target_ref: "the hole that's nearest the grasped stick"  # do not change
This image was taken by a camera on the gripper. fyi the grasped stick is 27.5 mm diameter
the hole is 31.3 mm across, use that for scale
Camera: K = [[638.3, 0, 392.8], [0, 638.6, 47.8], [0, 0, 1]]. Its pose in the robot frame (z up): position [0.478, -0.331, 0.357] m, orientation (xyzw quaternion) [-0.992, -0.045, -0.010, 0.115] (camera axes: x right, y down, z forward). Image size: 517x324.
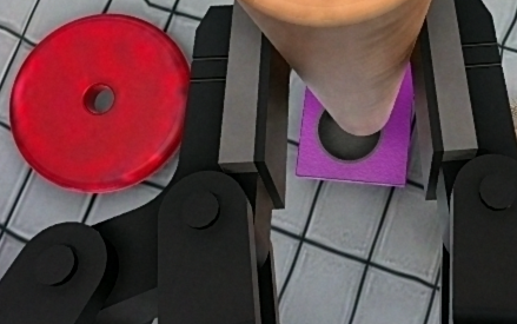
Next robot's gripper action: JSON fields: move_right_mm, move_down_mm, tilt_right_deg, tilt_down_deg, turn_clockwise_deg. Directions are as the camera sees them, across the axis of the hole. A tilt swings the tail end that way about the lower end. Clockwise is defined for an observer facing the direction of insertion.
{"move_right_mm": -6.5, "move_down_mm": 7.9, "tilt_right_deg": 0, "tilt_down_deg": -3, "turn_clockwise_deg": 0}

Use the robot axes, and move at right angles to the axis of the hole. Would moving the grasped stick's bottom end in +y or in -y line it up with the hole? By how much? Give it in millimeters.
8 mm -y

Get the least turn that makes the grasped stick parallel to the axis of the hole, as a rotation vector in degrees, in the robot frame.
[-3, 0, 0]

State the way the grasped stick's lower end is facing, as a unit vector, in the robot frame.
[-0.01, 0.05, -1.00]
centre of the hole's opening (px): [349, 128]
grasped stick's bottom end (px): [361, 106]
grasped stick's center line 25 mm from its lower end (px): [361, 100]
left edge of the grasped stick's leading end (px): [332, 106]
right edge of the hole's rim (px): [381, 128]
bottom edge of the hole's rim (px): [349, 160]
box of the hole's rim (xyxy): [318, 97, 380, 160]
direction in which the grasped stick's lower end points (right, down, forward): [-0.03, 0.18, 0.98]

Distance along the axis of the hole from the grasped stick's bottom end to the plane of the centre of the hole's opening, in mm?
Unclear from nearly end-on: roughly 18 to 51 mm. A look from the side would settle it.
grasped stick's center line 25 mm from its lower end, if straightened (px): [360, 98]
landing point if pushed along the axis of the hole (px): [362, 112]
